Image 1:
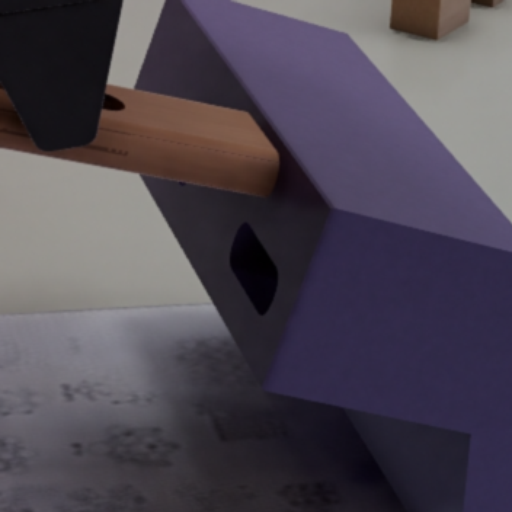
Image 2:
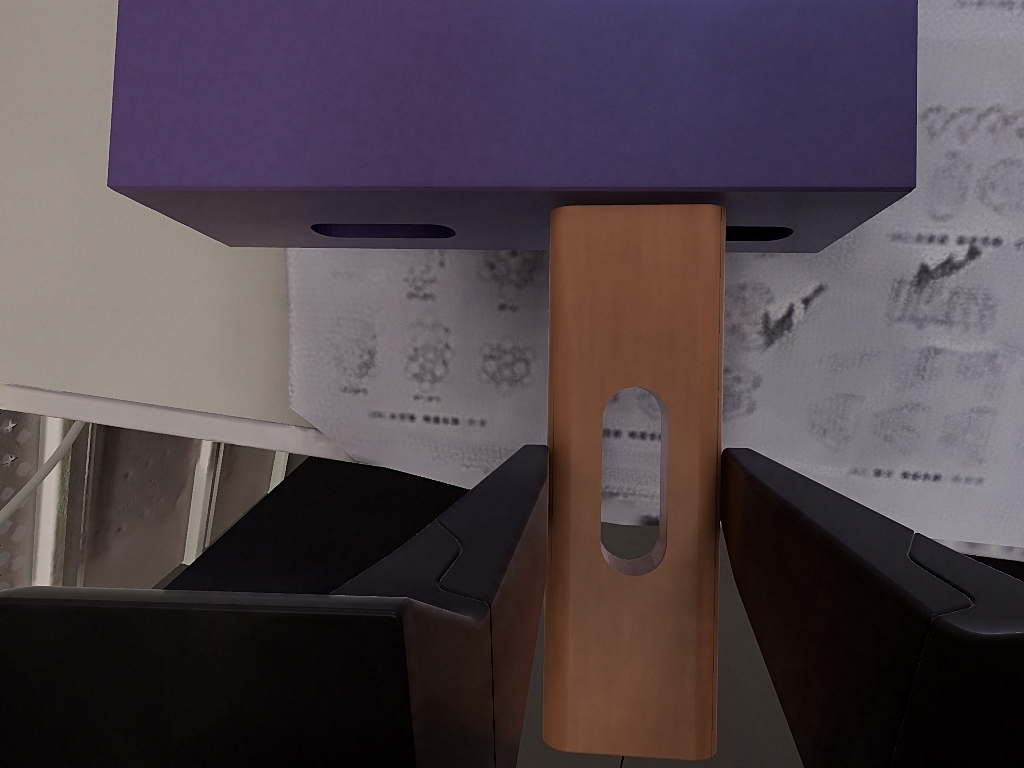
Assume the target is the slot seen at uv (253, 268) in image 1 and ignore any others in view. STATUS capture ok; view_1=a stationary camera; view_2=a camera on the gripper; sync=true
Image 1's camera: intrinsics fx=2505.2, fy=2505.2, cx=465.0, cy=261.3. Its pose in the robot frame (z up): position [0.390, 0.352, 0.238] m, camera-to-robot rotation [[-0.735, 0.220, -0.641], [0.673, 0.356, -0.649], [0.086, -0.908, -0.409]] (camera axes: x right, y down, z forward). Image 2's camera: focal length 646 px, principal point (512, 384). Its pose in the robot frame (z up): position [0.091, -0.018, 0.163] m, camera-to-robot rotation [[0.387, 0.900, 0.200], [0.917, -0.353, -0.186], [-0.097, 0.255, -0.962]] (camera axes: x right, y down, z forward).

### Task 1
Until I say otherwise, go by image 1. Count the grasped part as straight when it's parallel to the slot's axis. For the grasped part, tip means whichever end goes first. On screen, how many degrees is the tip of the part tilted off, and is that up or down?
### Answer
3°, up
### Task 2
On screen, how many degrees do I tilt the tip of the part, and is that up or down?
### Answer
3°, down
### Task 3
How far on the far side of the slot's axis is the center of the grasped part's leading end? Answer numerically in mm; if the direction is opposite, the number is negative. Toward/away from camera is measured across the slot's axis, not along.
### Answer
9.5
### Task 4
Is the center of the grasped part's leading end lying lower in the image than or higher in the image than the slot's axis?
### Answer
higher
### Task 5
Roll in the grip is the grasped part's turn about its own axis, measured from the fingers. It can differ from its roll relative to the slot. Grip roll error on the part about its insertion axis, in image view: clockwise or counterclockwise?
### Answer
counterclockwise
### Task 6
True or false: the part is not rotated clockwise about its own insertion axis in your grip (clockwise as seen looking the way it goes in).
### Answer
True
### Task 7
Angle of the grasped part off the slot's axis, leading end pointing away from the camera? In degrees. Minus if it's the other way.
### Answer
0
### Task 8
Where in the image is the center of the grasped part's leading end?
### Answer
(255, 153)
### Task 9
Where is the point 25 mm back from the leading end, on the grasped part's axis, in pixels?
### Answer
(138, 131)
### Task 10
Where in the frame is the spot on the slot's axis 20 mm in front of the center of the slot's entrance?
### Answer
(159, 246)
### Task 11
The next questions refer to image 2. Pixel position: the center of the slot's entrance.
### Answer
(712, 233)
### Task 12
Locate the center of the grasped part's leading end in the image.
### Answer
(636, 212)
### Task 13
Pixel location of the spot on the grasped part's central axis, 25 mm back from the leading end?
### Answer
(633, 361)
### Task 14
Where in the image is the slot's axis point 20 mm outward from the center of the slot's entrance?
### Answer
(710, 336)
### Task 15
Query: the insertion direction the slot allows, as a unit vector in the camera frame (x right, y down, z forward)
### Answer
[0.03, -1.00, 0.04]
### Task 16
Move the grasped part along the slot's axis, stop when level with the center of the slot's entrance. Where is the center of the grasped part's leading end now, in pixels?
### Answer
(636, 203)
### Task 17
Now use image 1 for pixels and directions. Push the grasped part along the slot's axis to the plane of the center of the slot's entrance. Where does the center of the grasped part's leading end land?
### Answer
(262, 155)
